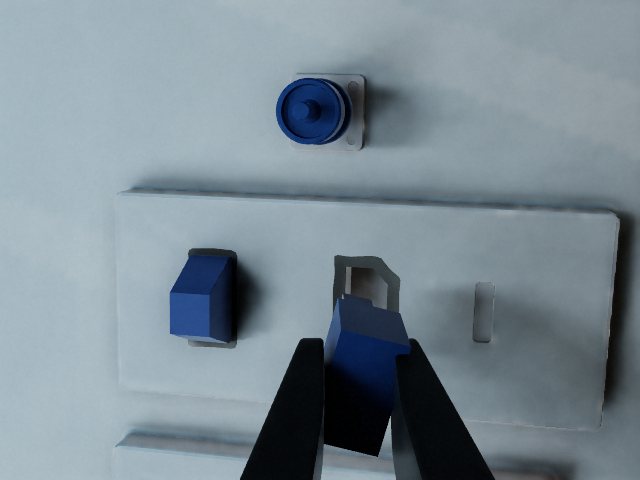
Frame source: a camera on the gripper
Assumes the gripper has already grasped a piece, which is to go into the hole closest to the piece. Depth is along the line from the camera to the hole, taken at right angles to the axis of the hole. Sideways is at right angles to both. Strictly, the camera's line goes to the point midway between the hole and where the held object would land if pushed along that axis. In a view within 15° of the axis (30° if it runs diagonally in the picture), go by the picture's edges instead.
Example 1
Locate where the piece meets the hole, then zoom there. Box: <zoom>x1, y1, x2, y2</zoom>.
<zoom>220, 210, 450, 440</zoom>
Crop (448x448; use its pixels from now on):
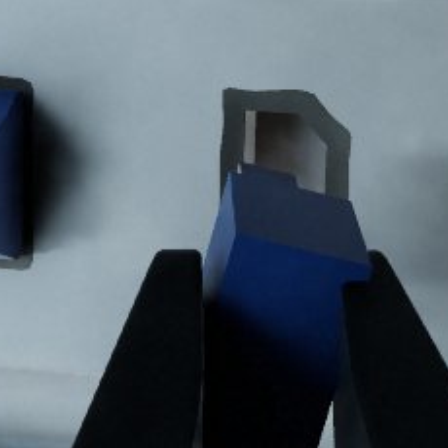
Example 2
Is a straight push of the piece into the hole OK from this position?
Not yet. Tilt the piece's rear end 10.9 degrees left, pivoting on its leading end. Then guide it straight in.
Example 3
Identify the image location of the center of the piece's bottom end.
(256, 243)
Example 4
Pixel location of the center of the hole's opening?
(283, 187)
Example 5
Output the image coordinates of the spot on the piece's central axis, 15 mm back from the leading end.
(262, 304)
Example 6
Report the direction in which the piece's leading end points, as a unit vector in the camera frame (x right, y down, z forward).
[0.00, -0.26, 0.97]
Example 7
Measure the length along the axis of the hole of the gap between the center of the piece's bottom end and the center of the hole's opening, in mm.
24.1
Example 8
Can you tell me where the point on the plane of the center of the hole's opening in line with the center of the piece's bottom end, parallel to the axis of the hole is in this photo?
(281, 187)
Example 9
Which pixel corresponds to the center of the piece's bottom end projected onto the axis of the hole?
(257, 244)
